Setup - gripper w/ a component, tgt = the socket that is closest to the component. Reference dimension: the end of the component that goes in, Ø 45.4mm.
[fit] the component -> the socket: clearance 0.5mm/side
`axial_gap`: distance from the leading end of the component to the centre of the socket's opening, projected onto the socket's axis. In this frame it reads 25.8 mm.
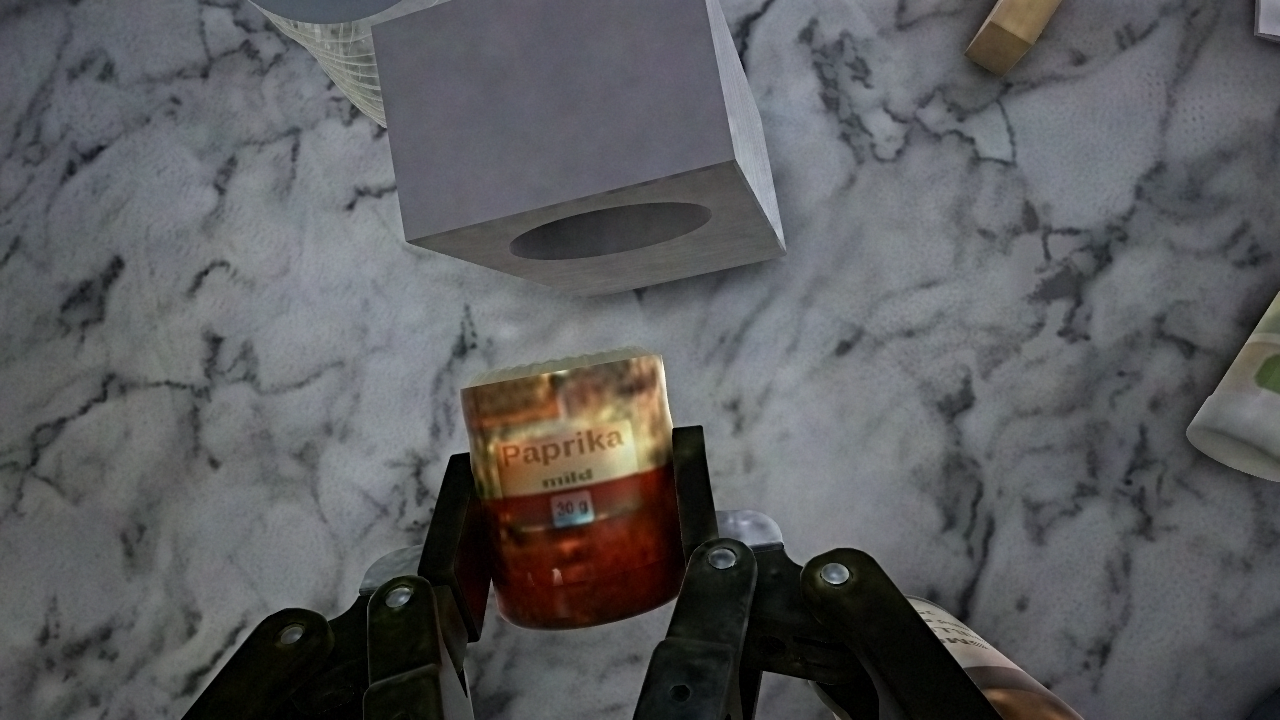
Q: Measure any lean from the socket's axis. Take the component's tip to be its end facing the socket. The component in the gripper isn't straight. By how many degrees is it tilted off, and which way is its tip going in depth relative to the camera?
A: 3°, tip toward the camera
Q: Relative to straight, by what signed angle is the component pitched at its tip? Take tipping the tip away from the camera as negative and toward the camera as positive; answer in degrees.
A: +3°
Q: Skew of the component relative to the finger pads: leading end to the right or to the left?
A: left
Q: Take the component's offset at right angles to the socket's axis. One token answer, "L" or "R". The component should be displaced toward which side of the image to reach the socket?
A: R
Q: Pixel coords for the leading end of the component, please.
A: (558, 358)
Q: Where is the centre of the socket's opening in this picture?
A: (611, 233)
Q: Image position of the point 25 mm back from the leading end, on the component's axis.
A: (578, 469)
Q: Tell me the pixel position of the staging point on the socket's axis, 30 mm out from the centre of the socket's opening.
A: (634, 364)
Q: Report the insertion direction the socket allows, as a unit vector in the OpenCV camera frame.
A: [-0.18, -0.98, 0.07]
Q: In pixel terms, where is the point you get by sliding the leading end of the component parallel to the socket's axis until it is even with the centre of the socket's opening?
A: (539, 245)
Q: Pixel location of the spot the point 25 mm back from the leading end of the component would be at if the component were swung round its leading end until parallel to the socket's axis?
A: (578, 469)
